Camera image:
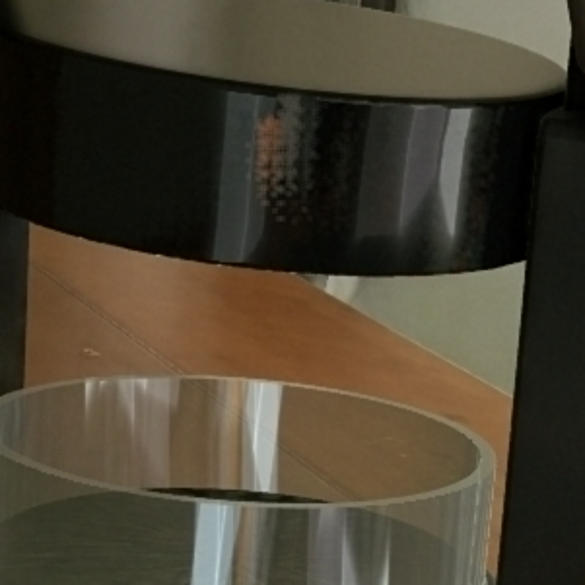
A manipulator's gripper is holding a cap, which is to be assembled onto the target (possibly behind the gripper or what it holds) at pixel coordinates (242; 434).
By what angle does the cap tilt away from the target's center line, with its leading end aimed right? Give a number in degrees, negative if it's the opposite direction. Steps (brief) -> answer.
Leading end at (265, 197)
10 mm back along its center line: (276, 66)
If it were straight, that would be at (273, 65)
The difference has a component of 2.1 px right
At about 13.72 px/mm, that's 2.1 / 13.72 = 0.2 mm
Its top leans asin(0.2 / 10) = 1° that way, so its leading end points left
Answer: -1

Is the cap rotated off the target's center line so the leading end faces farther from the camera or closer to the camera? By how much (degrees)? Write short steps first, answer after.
If it were straight, the cap would be seen about 81° from end-on
It's seen about 77° from end-on
Its top leans 81 - 77 = 4° closer to the camera, so its leading end points farther from the camera
Answer: Farther, 4 deg

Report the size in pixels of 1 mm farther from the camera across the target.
3.2

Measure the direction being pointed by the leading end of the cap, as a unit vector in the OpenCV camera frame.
[-0.15, 0.93, 0.34]

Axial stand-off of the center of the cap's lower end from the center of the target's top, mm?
18.9 mm

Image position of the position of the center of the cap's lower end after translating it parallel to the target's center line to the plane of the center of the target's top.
(249, 437)

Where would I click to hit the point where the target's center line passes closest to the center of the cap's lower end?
(258, 196)

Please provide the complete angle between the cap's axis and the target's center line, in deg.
4 deg
